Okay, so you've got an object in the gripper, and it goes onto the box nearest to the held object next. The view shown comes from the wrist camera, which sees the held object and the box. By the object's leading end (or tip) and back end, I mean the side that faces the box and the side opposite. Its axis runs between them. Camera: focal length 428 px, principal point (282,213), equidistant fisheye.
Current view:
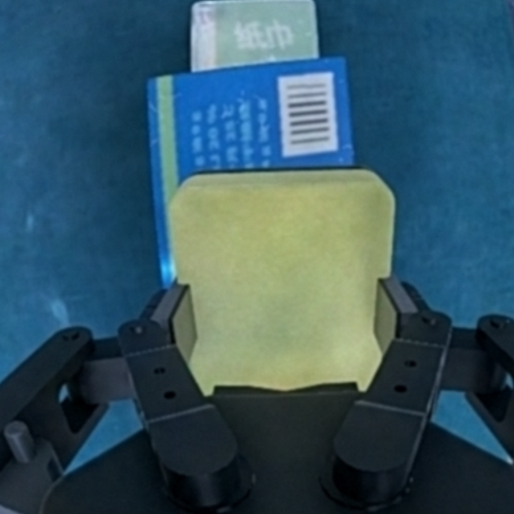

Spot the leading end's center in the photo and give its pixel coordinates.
(284,298)
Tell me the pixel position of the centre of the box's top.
(263,281)
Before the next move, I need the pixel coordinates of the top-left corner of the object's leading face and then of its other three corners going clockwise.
(181,170), (378,164), (363,392), (211,397)
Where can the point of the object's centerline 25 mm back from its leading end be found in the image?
(285,333)
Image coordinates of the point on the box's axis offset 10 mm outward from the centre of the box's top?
(264,285)
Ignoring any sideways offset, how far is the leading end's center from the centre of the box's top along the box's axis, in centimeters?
Hard to tell when looking along the axis: about 2.30 to 4.50 cm. A look from the side would help.
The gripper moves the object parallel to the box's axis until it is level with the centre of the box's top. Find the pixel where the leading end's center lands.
(276,279)
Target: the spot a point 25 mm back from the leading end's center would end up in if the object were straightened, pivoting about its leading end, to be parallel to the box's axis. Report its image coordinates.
(291,316)
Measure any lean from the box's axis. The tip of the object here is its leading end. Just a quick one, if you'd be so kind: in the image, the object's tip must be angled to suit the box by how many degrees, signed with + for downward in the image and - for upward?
+16°
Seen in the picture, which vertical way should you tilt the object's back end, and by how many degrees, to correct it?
Up, 16°
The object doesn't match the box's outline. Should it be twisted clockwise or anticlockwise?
anticlockwise
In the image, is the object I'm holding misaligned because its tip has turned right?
Yes
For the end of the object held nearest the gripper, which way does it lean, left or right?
left
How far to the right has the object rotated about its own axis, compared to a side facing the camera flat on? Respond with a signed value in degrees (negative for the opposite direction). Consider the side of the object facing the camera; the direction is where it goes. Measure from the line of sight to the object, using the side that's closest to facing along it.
0
